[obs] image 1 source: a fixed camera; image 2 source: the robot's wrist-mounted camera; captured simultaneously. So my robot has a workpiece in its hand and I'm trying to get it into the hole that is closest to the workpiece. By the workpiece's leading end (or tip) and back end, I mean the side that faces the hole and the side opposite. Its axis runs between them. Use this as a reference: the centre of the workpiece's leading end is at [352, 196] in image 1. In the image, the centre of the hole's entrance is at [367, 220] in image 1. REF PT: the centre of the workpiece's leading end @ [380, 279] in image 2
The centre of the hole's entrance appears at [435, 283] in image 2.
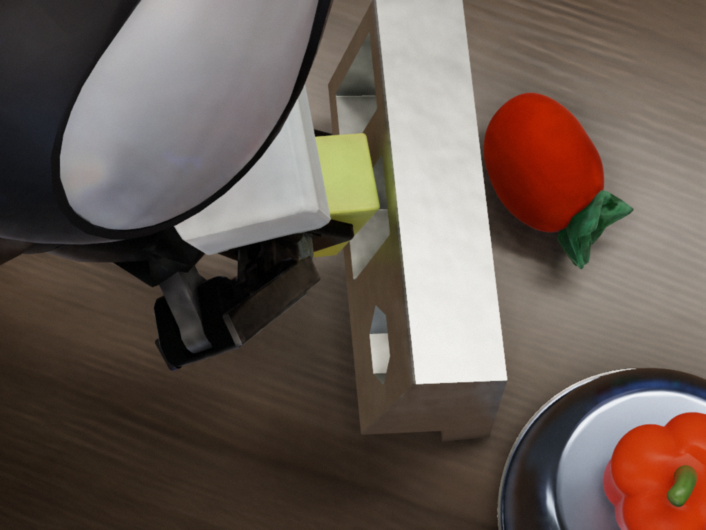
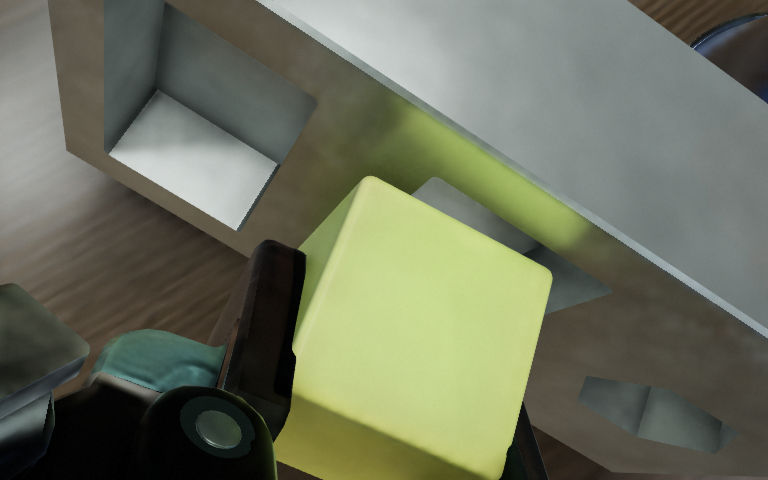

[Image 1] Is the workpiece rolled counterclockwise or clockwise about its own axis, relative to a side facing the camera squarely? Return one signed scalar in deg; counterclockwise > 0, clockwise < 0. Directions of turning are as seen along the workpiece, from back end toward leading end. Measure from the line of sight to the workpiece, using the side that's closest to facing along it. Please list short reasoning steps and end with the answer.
Across its leading end, its midline runs from [345, 159] to [359, 233]
Square to the camera, that would run from [348, 156] to [355, 235]
So it's rolled about 17° counterclockwise
Final answer: 17
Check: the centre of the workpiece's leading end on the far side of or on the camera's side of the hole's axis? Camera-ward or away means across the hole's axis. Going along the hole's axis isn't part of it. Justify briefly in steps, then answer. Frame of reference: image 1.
Image 1: leading end at [352, 196], hole at [367, 220]
Image 2: leading end at [380, 279], hole at [435, 283]
Let g be the gap along the axis, d the offset away from image 1's camera, and s the offset downward in image 1
s ≈ -9.3 mm
In image 1 it looks 5.6 mm out along the axis: 0.97 g + 0.24 d = 5.6
In image 2 it looks -8.7 mm across the axis (right is positive): -0.57 d + 0.82 s = -8.7
Solving: g = 5.3 mm, d = 1.9 mm
Final answer: far side
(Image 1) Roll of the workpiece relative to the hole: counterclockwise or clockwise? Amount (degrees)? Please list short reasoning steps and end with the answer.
Across its leading end, its midline runs from [345, 159] to [359, 233]
Matched to the hole, that would run from [344, 159] to [359, 233]
So it's rolled about 1° clockwise
Final answer: 1° clockwise
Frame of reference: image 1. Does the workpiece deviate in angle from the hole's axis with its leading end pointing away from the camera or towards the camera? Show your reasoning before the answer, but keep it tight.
If it were straight, the workpiece would be seen about 76° from end-on
It's seen about 72° from end-on
Its back end leans 76 - 72 = 4° towards the camera, so its leading end points away from the camera
Final answer: away
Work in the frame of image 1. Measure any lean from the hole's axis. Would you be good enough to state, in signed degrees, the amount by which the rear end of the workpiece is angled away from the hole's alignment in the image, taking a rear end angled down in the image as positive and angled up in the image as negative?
+4°
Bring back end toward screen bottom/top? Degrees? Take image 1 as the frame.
Toward screen top, 4°
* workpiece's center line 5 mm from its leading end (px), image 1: [339, 197]
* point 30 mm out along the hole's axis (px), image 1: [289, 221]
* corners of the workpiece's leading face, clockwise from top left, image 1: [366, 131], [381, 209], [338, 255], [325, 184]
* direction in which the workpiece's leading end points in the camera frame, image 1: [0.95, -0.10, 0.30]
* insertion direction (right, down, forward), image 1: [0.97, -0.02, 0.23]
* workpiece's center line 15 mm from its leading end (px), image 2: [349, 361]
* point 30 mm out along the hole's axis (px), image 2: [361, 442]
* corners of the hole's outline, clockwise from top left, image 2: [314, 277], [434, 174], [616, 291], [436, 349]
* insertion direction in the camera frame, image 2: [0.42, -0.81, 0.41]
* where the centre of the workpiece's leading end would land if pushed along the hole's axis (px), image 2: [393, 253]
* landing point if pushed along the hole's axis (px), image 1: [365, 195]
